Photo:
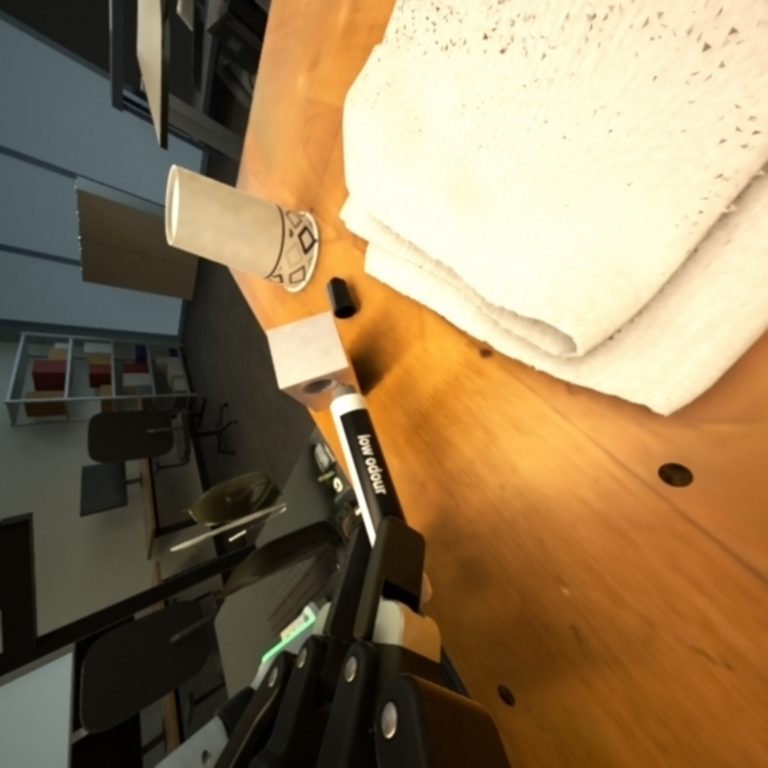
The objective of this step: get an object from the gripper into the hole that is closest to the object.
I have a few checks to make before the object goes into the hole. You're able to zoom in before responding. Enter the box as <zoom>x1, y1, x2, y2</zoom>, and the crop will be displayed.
<zoom>240, 330, 400, 490</zoom>
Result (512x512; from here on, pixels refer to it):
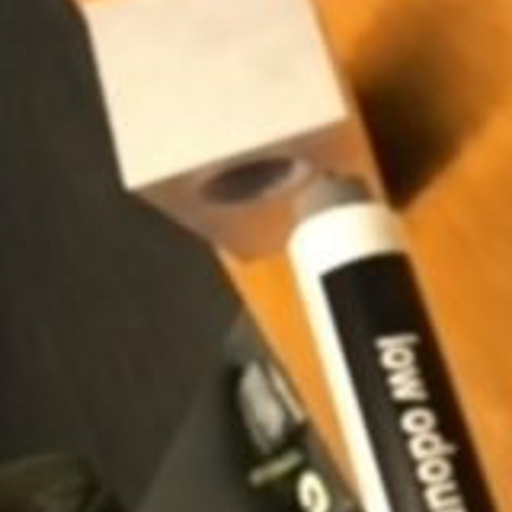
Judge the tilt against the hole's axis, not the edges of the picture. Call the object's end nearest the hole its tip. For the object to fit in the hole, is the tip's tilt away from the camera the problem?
Yes
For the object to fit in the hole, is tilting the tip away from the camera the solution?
No
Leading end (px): (325, 172)
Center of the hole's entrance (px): (254, 181)
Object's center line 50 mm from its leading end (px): (418, 460)
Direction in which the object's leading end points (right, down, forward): [-0.34, -0.86, 0.37]
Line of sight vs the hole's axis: 70°
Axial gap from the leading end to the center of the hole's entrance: 2.6 mm
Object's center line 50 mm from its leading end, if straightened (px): (413, 463)
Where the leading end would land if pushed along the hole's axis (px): (320, 158)
